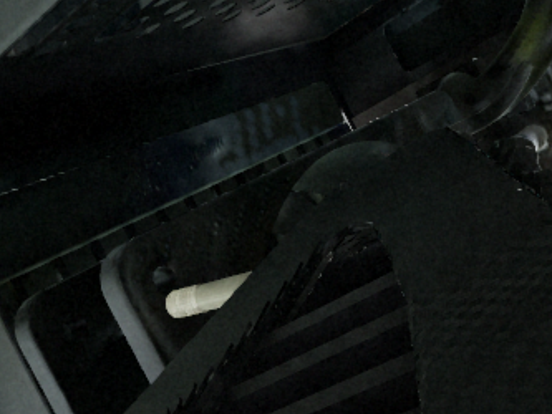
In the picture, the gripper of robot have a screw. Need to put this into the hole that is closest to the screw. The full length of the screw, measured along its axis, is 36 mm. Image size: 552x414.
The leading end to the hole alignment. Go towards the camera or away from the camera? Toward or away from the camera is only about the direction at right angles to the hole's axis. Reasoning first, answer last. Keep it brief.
Leading end at (175, 304), hole at (165, 282)
Gap along the axis ≈ 2.8 mm
Pushed straight in, it lands at (161, 311)
Its miss has a component of 17.0 px towards the camera
Scale that way ≈ 5.57 px/mm
Offset = 17.0 / 5.57 = 3.1 mm
So: away
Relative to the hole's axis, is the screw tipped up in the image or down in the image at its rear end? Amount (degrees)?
down, 6°
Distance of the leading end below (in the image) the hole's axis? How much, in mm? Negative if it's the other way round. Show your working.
Leading end at (175, 304), hole at (165, 282)
Gap along the axis ≈ 2.8 mm
Pushed straight in, it lands at (161, 311)
Its miss has a component of 24.3 px down in the image
Scale that way ≈ 7.73 px/mm
Offset = 24.3 / 7.73 = 3.1 mm
So: 3.1
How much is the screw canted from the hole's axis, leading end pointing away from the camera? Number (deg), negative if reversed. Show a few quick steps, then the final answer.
If it were straight, the screw would be seen about 45° from end-on
It's seen about 33° from end-on
Its rear end leans 45 - 33 = 12° towards the camera, so its leading end points away from the camera
So: 12
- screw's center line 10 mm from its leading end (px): (220, 293)
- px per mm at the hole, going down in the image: 7.6
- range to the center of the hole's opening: 11.1 cm
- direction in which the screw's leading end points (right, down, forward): [-0.61, 0.23, 0.75]
